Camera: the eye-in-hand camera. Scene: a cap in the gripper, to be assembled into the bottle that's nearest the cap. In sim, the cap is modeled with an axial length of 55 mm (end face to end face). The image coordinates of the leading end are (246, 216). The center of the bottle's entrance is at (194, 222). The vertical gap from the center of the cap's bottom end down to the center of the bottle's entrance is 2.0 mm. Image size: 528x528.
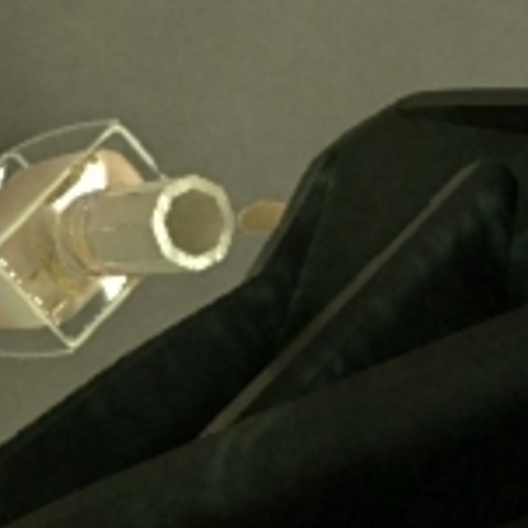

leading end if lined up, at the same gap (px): (203, 221)
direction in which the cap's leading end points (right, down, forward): [-0.55, 0.02, 0.84]
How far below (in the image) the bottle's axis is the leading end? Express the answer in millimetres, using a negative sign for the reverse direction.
0.0
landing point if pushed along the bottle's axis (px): (237, 217)
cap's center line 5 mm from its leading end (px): (266, 218)
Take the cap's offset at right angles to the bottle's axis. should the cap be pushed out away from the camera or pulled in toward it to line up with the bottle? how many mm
pulled in toward the camera, 5.9 mm
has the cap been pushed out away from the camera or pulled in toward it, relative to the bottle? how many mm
pushed out away from the camera, 5.9 mm
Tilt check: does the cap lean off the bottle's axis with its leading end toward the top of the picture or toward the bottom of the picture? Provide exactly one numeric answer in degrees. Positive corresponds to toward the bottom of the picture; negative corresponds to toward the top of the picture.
-5
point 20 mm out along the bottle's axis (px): (286, 212)
